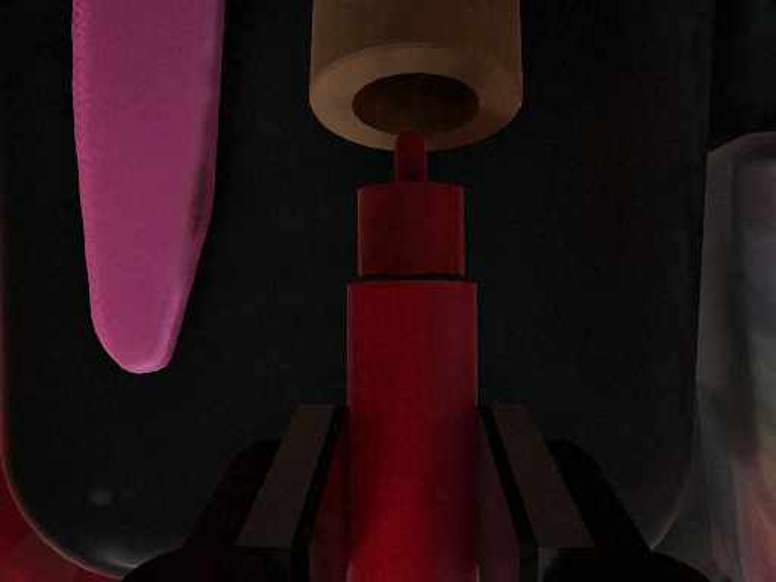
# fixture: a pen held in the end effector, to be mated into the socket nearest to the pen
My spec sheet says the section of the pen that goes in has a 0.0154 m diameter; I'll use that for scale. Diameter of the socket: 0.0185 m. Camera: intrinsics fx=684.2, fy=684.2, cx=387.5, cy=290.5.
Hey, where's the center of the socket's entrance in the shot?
[415, 107]

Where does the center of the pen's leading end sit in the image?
[410, 129]

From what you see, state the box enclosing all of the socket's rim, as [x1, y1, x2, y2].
[351, 72, 479, 136]

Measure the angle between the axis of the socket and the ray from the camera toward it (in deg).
61.7°

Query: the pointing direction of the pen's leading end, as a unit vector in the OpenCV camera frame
[-0.01, -1.00, 0.02]

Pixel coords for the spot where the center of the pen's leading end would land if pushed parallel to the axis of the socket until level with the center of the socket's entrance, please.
[410, 112]

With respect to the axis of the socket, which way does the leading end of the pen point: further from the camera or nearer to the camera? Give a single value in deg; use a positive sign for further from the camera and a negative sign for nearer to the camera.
-12.4

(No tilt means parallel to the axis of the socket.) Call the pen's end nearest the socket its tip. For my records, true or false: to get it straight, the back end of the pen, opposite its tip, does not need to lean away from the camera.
True

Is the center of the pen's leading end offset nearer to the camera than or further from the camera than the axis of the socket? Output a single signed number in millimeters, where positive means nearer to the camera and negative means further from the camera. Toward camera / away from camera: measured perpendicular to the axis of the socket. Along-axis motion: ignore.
-1.4

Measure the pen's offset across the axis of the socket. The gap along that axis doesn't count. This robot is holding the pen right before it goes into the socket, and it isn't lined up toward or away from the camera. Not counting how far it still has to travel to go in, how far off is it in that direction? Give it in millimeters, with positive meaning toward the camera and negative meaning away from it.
-1.4 mm
